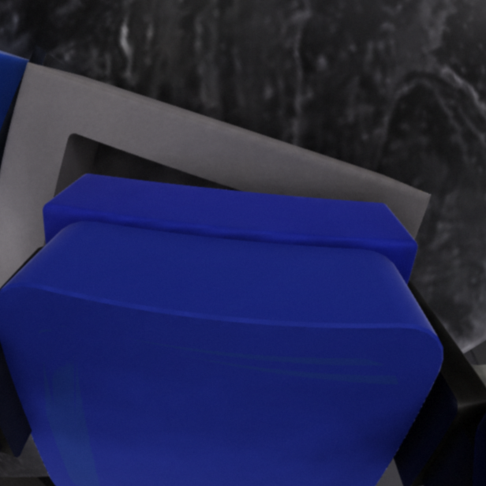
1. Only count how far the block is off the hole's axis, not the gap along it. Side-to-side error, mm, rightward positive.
15 mm
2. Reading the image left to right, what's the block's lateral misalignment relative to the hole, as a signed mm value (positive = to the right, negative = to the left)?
+15 mm
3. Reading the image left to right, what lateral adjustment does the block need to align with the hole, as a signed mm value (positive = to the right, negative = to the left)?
-15 mm
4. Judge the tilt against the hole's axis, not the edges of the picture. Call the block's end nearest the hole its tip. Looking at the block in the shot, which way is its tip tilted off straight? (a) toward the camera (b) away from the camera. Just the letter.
a
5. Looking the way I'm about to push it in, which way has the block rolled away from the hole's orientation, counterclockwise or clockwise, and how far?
Counterclockwise, 13°.
